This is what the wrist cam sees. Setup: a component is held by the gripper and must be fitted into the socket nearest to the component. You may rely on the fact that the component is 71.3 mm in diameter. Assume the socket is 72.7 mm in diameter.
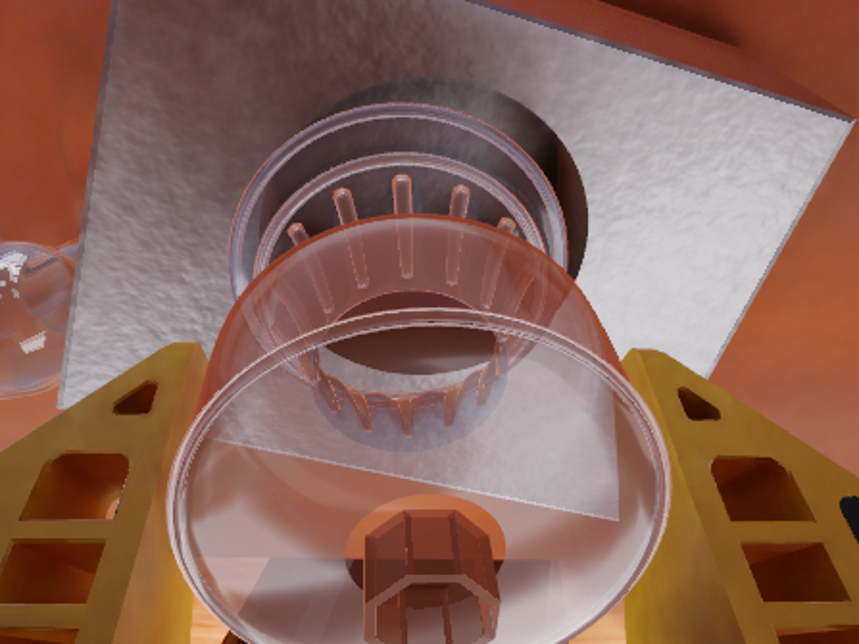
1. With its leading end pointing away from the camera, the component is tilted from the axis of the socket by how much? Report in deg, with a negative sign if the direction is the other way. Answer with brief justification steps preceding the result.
Leading end at [399, 261]
50 mm back along its center line: [412, 408]
If it were straight, that would be at [408, 405]
The difference has a component of 3.5 px further from the camera
At about 4.96 px/mm, that's 3.5 / 4.96 = 0.7 mm
Its rear end leans asin(0.7 / 50) = 1° that way, so its leading end points nearer to the camera
=> -1
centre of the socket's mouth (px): [425, 240]
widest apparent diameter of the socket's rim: 329 px
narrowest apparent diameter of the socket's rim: 295 px
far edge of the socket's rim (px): [437, 374]
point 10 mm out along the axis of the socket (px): [428, 261]
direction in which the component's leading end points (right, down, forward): [-0.06, -0.49, 0.87]
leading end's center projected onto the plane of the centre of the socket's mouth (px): [398, 245]
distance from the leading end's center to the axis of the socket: 6.1 mm
